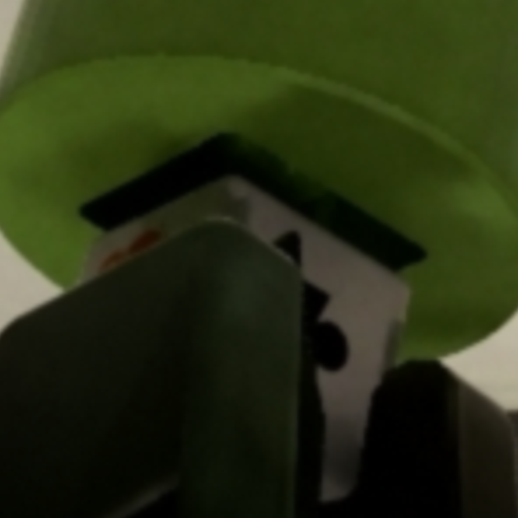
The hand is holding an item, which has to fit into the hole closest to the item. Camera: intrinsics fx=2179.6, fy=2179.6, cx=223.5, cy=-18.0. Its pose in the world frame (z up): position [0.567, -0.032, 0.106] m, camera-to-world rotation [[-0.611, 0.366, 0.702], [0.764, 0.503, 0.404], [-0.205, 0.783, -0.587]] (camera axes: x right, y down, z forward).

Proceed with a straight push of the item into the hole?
Yes. It's lined up and straight, so guide it straight in.
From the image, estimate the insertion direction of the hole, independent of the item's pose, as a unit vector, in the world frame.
[0.00, 0.00, -1.00]
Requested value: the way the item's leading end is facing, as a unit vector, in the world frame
[-0.01, 0.00, -1.00]
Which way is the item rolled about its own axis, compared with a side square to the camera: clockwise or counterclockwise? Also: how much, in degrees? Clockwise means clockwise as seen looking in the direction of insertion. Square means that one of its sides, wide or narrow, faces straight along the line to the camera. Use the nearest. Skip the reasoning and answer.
33° clockwise
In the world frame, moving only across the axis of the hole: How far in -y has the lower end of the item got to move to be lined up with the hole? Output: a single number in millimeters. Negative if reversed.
0.3
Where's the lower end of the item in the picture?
[249, 257]
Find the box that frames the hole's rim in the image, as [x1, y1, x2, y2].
[70, 127, 435, 324]
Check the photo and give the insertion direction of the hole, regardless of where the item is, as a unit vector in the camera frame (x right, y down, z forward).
[0.21, -0.78, 0.59]
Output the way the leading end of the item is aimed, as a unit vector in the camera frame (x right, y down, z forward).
[0.21, -0.79, 0.58]
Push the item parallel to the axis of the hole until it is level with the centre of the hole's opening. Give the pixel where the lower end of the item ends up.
[255, 233]
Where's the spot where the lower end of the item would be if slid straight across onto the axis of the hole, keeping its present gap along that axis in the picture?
[244, 256]
